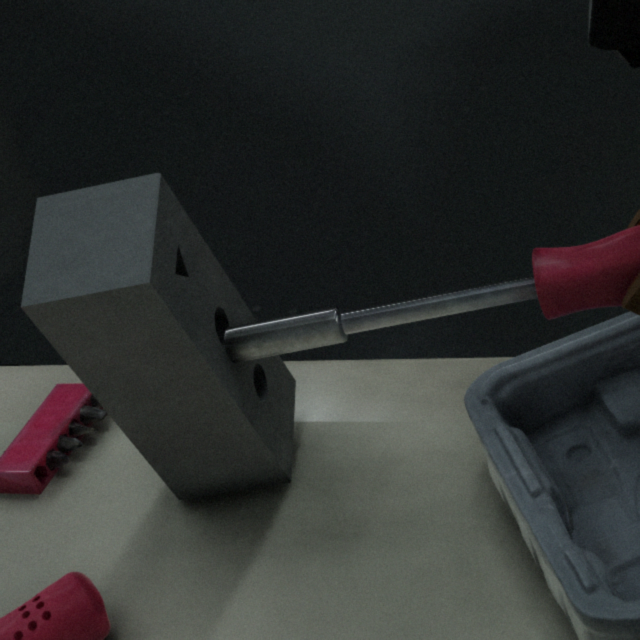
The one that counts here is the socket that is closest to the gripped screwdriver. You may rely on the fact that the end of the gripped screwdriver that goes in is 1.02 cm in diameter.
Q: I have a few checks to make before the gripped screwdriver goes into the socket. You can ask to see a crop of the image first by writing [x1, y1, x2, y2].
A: [180, 240, 380, 440]
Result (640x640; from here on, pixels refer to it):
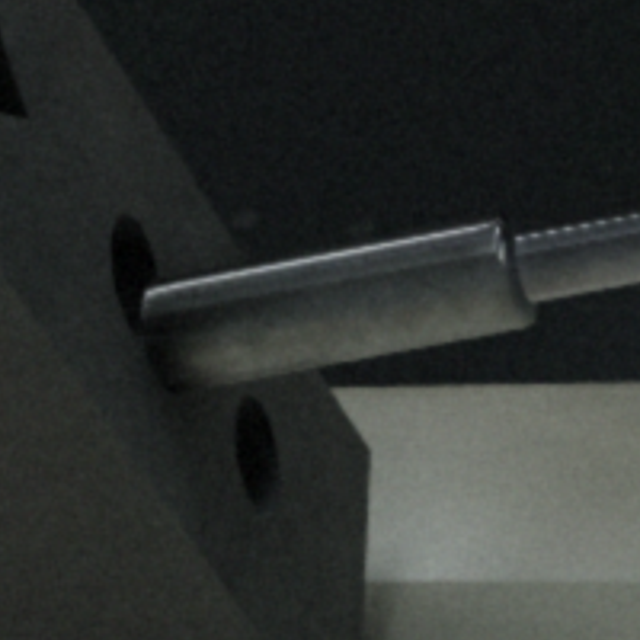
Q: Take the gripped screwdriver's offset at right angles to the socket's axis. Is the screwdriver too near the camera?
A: No
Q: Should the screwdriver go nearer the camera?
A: Yes
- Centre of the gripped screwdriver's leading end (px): [161, 337]
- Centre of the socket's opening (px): [135, 277]
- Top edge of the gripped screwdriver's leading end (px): [150, 280]
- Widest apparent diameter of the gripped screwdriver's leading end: 116 px
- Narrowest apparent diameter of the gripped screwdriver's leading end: 38 px
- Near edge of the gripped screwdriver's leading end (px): [142, 341]
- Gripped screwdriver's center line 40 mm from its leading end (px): [597, 254]
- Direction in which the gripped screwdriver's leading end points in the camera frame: [-0.94, 0.18, 0.28]
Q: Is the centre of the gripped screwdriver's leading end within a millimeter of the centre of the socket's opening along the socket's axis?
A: Yes
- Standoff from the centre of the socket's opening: 0.2 mm
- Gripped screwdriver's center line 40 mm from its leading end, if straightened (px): [596, 259]
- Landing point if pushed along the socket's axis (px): [159, 337]
